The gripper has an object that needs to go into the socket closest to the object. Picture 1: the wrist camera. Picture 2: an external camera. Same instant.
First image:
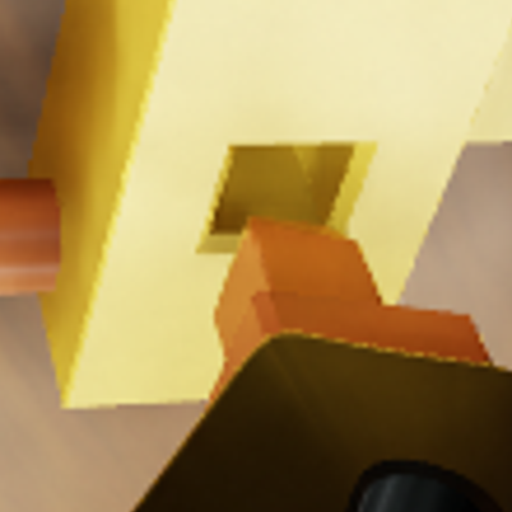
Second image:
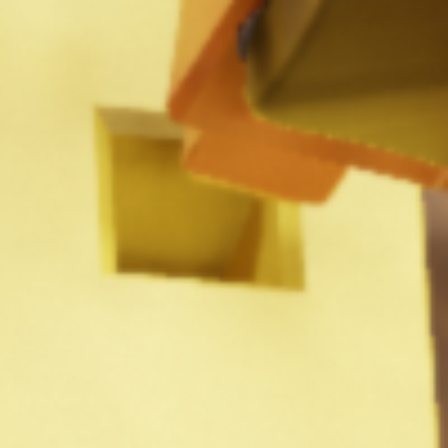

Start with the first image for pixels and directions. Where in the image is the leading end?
x=275, y=252
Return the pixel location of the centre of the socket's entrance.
x=285, y=199
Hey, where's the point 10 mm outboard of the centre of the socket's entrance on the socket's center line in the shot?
x=325, y=310
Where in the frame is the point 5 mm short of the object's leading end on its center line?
x=293, y=301
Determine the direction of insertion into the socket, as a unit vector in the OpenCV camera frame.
[-0.24, -0.68, 0.69]
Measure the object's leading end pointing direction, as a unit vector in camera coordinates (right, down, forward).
[-0.21, -0.56, 0.80]
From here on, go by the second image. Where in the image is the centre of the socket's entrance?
x=199, y=199
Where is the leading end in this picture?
x=247, y=145
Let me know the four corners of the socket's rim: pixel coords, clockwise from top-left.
x=104, y=115, x=285, y=131, x=294, y=283, x=112, y=268
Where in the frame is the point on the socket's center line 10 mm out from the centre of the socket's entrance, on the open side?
x=241, y=89
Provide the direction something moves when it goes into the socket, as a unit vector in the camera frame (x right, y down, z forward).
[-0.24, 0.56, 0.79]
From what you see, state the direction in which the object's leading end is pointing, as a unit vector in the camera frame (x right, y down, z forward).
[-0.31, 0.43, 0.85]
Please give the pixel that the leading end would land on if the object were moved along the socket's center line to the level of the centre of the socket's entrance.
x=230, y=190
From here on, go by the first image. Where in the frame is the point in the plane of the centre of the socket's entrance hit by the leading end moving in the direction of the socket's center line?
x=259, y=207
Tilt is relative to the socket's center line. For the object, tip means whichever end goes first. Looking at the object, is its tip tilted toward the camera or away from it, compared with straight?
away
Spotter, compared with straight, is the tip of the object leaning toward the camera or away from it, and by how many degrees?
Away from the camera, 9°
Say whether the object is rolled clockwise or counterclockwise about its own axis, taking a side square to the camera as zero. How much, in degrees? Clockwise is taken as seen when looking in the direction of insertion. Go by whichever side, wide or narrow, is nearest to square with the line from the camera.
Clockwise, 35°
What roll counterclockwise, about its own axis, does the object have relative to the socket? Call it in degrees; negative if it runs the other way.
-8
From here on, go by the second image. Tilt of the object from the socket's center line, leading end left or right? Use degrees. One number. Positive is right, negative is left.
-6
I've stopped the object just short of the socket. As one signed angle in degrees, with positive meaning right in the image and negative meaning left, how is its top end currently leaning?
6°
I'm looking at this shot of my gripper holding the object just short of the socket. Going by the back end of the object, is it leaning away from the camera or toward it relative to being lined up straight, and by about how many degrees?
Toward the camera, 7°
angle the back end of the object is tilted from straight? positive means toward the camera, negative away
+7°
